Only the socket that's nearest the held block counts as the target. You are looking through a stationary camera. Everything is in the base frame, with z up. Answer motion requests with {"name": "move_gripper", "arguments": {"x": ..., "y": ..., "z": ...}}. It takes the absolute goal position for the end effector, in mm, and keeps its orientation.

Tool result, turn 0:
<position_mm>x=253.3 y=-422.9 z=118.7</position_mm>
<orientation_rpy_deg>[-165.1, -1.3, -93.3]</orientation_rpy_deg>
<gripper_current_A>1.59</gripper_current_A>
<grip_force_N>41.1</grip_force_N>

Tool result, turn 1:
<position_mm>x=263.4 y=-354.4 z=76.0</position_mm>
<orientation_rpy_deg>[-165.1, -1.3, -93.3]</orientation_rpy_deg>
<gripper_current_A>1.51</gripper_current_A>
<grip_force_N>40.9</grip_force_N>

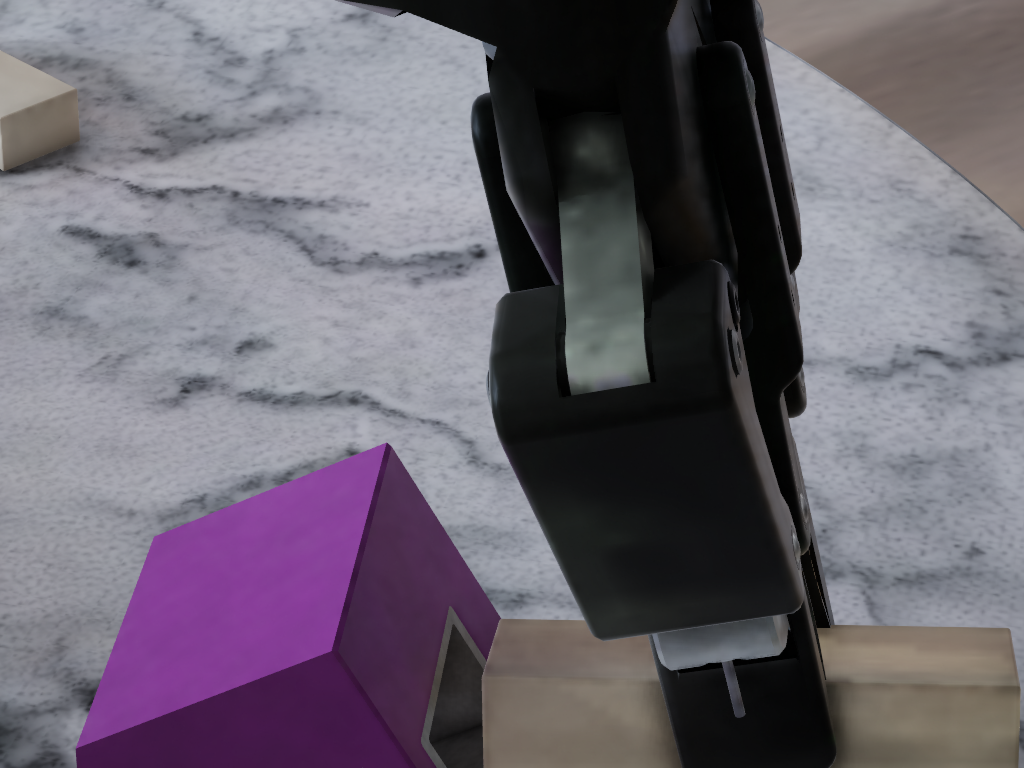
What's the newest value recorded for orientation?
[-165.1, -1.3, -93.3]
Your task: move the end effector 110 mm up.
{"name": "move_gripper", "arguments": {"x": 263.4, "y": -354.4, "z": 186.0}}
